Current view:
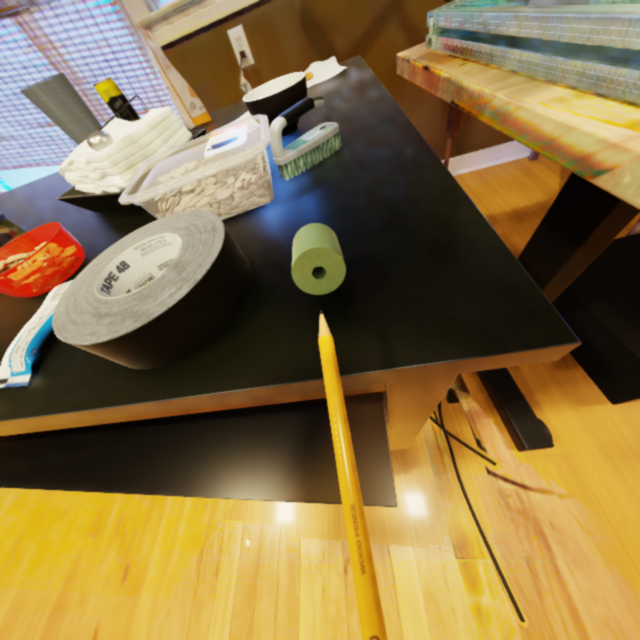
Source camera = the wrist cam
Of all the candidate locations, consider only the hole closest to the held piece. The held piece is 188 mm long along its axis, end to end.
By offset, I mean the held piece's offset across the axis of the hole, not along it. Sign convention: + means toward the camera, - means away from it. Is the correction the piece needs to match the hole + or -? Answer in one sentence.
The correction is +.

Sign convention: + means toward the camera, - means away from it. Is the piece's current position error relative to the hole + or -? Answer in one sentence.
The error is -.

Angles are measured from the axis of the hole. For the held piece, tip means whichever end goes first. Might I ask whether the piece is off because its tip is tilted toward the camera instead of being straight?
Yes

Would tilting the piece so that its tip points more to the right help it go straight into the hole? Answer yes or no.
yes

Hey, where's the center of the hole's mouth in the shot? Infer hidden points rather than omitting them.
(319, 272)

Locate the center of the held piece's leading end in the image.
(320, 310)

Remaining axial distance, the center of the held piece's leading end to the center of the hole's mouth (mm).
33 mm

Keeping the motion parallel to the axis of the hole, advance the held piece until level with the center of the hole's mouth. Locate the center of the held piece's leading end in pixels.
(317, 278)
